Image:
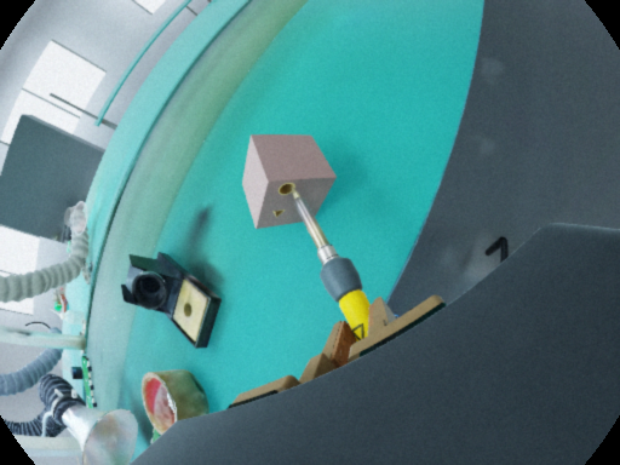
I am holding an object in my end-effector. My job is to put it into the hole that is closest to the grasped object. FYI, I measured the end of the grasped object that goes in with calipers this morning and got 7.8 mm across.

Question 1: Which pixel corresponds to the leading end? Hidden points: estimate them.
(291, 186)

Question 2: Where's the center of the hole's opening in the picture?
(286, 188)

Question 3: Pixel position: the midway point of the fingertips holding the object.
(364, 320)

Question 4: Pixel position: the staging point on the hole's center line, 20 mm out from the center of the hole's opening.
(296, 210)

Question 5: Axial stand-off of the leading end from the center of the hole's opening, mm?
1.1 mm

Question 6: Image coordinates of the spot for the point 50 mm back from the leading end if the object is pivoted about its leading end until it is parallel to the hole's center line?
(318, 247)

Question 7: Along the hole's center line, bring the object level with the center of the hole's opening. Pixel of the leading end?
(290, 185)

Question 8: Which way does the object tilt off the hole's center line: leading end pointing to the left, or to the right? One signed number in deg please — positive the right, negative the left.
-3

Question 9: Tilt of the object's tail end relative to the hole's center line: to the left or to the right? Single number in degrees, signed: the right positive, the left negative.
+3

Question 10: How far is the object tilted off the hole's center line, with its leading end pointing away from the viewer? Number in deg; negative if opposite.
+7

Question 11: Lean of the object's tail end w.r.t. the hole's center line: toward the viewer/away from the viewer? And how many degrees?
Toward, 7 degrees
